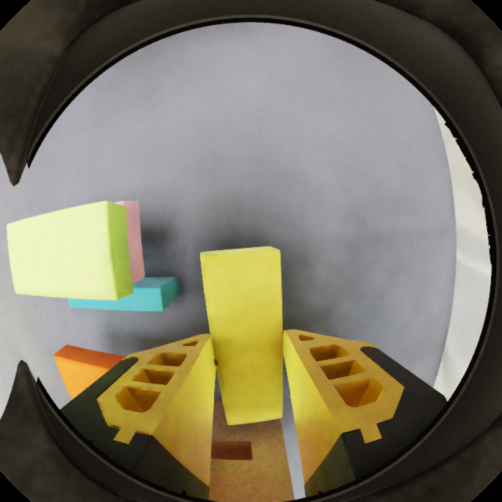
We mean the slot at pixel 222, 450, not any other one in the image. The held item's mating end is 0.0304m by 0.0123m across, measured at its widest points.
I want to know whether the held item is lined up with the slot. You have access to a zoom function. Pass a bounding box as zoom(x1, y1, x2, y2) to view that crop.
zoom(80, 190, 390, 500)
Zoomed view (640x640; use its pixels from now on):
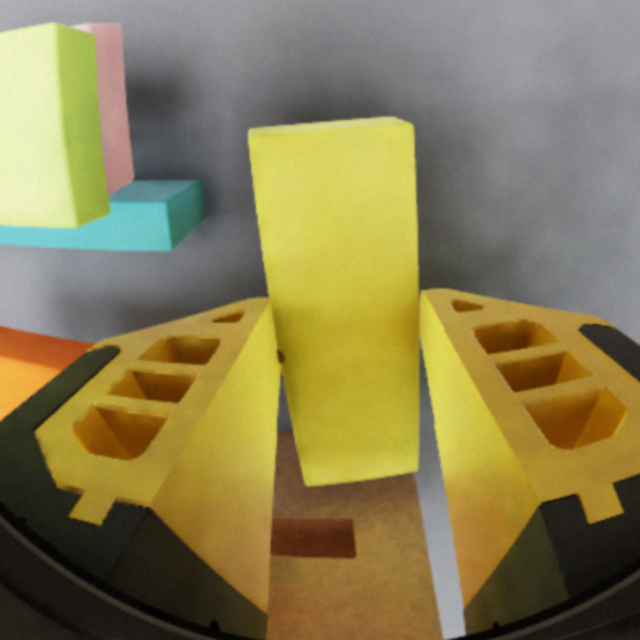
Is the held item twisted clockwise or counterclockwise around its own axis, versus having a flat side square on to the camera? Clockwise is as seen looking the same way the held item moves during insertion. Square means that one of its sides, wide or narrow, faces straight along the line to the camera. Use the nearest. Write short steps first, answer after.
Across its leading end, its midline runs from (302, 476) to (412, 457)
Square to the camera, that would run from (302, 471) to (414, 461)
So it's rolled about 6° counterclockwise
Answer: Counterclockwise
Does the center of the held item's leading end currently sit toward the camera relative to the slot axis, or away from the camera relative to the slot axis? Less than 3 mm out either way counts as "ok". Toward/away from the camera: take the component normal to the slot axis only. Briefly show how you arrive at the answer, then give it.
Leading end at (358, 468), slot at (294, 538)
Gap along the axis ≈ 16.2 mm
Pushed straight in, it lands at (360, 502)
Its miss has a component of 28.2 px away from the camera
Scale that way ≈ 2.59 px/mm
Offset = 28.2 / 2.59 = 10.9 mm
Answer: Away
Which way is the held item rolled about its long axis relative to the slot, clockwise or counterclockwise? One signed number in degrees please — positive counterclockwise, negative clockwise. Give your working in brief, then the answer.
Across its leading end, its midline runs from (302, 476) to (412, 457)
Matched to the slot, that would run from (302, 469) to (414, 463)
So it's rolled about 9° counterclockwise
Answer: 9
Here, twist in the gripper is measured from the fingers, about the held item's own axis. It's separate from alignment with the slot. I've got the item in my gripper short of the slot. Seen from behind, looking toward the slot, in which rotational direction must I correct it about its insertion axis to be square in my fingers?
Clockwise
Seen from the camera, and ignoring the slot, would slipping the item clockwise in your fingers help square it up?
Yes
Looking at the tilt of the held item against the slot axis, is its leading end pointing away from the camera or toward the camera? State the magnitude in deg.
3° away
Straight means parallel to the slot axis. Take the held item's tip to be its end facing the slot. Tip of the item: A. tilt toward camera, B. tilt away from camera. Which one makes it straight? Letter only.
A
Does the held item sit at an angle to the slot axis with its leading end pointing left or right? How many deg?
1° right
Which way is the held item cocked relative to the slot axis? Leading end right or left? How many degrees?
1° right
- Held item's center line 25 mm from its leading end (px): (351, 405)
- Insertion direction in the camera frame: [0.06, 0.99, 0.11]
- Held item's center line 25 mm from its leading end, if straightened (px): (352, 401)
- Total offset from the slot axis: 22.5 mm
